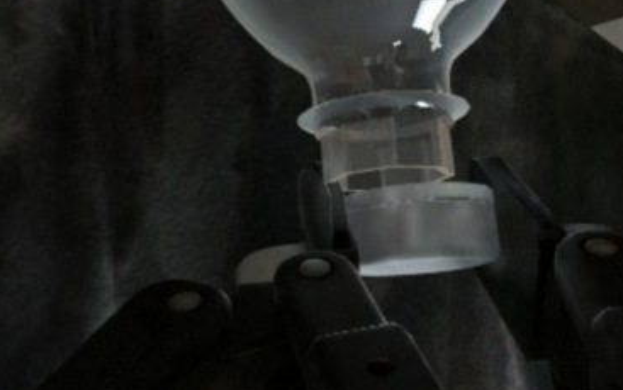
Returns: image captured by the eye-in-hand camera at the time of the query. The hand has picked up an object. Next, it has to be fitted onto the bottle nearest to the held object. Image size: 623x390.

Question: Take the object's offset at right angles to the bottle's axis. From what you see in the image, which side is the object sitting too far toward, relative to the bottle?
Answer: The right
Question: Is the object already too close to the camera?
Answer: No
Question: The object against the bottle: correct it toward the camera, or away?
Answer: toward the camera
